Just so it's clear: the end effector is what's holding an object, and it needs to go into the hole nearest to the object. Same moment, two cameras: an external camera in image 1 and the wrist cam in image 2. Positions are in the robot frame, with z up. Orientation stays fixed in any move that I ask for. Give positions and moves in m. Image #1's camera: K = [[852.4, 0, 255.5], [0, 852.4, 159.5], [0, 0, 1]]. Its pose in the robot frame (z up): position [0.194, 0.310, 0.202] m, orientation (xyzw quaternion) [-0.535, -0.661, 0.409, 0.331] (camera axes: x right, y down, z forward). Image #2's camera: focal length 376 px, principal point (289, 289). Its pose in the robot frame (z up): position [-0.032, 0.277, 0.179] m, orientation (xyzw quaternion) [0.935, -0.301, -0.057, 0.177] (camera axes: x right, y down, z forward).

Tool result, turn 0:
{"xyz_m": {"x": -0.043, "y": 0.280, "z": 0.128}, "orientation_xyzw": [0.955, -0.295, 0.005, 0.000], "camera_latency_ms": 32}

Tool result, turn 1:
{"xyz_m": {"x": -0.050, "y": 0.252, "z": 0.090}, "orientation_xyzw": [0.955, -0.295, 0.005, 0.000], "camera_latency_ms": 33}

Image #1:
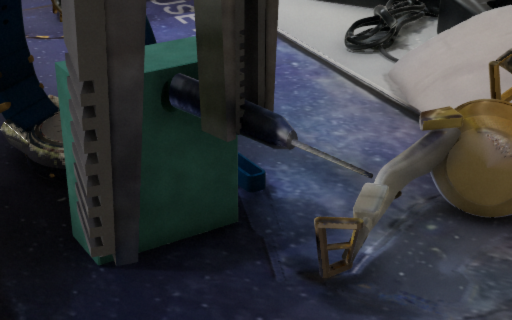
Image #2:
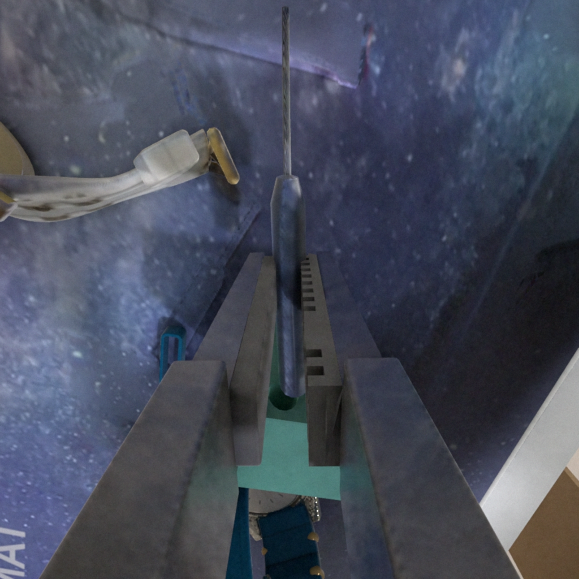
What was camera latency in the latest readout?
33 ms
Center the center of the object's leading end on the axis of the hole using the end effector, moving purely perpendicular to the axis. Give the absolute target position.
{"x": -0.051, "y": 0.253, "z": 0.085}
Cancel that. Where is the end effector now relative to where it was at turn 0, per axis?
{"x": -0.007, "y": -0.028, "z": -0.038}
